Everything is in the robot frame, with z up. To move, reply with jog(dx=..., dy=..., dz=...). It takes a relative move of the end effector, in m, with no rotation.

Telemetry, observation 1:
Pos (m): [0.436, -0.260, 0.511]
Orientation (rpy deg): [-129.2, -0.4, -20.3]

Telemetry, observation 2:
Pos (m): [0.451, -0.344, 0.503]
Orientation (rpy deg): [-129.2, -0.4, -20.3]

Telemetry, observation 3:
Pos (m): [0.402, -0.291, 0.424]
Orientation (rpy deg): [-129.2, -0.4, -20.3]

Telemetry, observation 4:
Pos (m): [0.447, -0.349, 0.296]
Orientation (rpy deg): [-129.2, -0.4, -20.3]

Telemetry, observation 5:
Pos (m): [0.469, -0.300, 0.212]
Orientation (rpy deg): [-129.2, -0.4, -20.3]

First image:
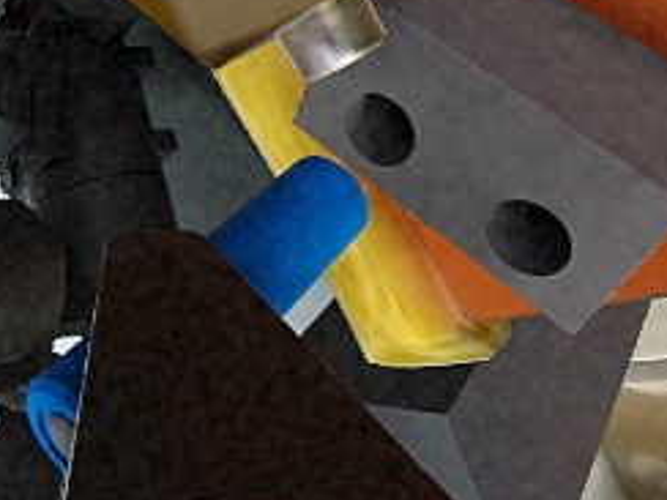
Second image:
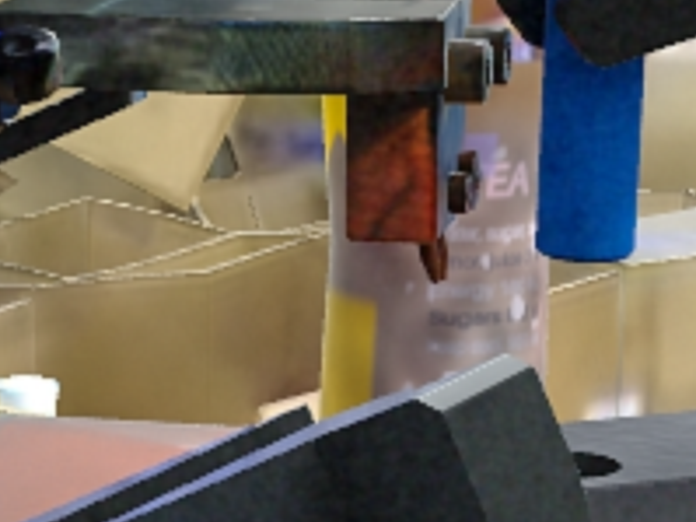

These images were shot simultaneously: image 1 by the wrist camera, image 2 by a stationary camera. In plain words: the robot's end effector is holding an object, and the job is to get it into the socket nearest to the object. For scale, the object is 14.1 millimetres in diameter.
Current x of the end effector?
0.469

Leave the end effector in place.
jog(dx=0.000, dy=0.000, dz=0.000)
